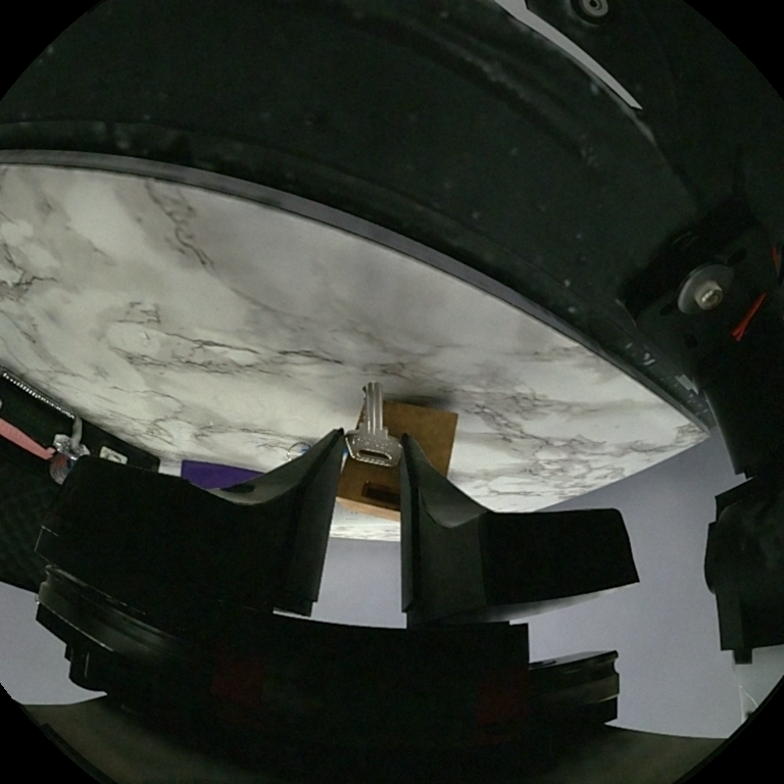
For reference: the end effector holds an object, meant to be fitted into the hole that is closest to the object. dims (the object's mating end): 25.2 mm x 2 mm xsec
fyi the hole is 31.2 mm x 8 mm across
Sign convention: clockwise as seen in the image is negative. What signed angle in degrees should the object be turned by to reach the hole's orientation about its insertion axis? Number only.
-2
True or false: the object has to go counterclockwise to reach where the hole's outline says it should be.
False.
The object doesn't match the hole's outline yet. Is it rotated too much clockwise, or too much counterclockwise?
It's rotated too much counterclockwise.
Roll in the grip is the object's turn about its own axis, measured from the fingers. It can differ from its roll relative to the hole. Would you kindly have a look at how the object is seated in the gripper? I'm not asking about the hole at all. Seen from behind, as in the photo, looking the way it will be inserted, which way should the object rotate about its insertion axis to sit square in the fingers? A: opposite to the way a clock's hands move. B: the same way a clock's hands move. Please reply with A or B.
A
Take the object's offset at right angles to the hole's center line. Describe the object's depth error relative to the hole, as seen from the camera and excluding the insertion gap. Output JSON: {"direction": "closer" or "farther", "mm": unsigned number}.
{"direction": "farther", "mm": 16.9}
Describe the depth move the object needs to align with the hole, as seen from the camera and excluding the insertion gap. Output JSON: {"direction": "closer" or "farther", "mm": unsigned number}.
{"direction": "closer", "mm": 16.9}
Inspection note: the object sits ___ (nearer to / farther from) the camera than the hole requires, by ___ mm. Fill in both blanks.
Farther from, 16.9 mm
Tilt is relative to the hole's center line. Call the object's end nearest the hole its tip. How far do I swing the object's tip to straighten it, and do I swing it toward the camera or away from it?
11°, away from the camera
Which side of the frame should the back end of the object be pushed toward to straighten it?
Left
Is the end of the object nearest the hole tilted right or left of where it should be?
left
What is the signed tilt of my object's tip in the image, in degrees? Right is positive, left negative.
-10°
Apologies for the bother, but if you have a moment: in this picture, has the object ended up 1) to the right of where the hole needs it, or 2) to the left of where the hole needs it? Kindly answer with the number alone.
2
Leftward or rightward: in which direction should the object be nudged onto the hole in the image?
Rightward
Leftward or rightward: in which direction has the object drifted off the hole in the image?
Leftward
